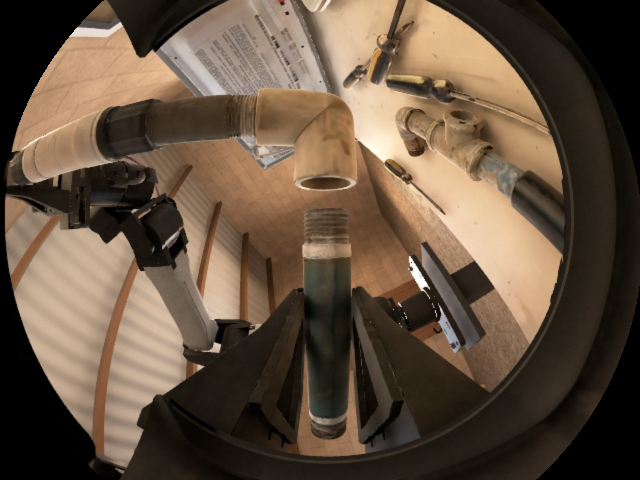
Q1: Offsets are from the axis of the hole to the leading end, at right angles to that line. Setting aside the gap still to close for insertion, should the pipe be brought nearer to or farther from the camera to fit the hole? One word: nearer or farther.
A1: nearer
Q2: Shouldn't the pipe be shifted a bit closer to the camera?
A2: Yes
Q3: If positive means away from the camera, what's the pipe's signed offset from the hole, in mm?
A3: +3.6 mm
